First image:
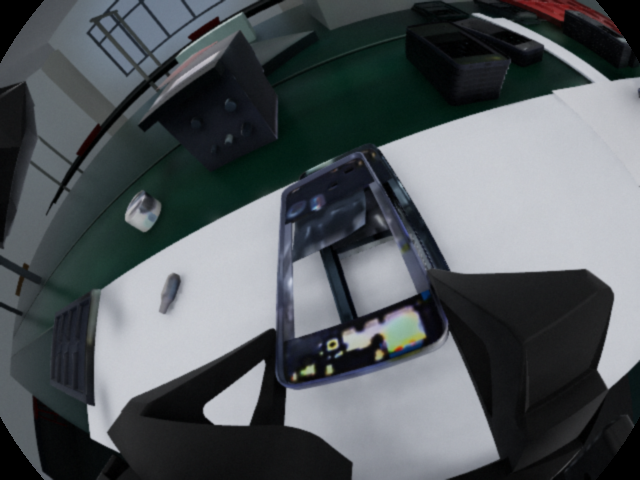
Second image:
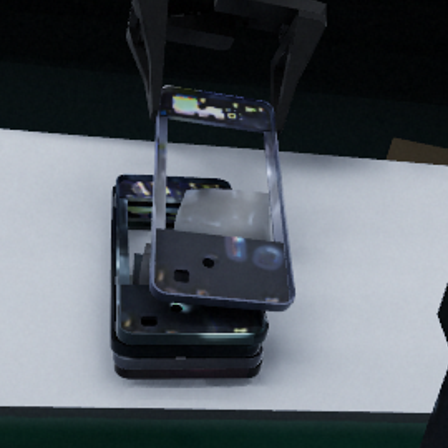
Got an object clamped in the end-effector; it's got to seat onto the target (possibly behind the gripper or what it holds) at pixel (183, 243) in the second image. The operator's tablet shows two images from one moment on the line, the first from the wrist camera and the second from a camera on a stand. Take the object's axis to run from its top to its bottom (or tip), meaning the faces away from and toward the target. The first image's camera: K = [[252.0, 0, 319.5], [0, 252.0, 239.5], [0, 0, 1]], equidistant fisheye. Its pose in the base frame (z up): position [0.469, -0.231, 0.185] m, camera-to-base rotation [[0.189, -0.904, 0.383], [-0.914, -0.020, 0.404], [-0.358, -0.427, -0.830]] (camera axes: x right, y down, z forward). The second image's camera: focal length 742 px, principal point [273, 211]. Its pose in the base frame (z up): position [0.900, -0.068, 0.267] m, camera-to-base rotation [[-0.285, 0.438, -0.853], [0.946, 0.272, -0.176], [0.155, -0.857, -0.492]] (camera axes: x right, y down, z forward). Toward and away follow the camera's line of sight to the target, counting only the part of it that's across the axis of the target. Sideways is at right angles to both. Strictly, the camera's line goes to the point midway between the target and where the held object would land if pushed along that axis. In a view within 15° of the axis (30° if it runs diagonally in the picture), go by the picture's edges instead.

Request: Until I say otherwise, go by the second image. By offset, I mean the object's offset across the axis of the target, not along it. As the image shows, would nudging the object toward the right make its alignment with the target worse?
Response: Yes
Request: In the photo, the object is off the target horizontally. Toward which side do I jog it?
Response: The left side
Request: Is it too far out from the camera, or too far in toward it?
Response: Too far out from the camera, 18 mm.
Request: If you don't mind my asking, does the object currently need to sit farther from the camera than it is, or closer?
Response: closer
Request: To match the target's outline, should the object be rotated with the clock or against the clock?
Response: against
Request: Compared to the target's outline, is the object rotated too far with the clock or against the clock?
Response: with
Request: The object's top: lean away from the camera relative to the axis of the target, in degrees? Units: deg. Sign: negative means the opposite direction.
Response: -17
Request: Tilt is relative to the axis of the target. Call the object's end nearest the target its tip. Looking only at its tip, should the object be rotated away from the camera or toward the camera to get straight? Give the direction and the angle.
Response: Toward the camera, 17°
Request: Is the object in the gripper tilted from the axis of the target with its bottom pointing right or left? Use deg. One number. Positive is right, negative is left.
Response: -6
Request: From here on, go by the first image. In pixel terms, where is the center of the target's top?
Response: [367, 229]
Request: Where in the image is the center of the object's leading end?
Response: [337, 239]
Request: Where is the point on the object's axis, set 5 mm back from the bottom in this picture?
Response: [333, 234]
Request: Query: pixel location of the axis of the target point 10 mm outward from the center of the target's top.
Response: [364, 222]
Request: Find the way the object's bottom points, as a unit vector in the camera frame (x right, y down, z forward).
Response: [0.47, 0.63, 0.62]
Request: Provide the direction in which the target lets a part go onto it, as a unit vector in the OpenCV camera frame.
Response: [0.36, 0.43, 0.83]
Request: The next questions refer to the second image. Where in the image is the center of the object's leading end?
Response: [218, 191]
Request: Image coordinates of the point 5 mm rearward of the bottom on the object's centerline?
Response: [220, 186]
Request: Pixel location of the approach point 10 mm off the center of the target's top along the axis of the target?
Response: [184, 229]
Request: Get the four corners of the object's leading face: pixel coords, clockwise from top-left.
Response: [156, 92], [270, 110], [293, 314], [148, 301]
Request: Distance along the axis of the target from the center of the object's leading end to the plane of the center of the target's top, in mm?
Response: 28 mm
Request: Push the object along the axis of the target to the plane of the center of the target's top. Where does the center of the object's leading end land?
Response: [212, 231]
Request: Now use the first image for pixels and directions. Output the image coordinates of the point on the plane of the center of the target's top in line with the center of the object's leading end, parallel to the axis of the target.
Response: [349, 256]
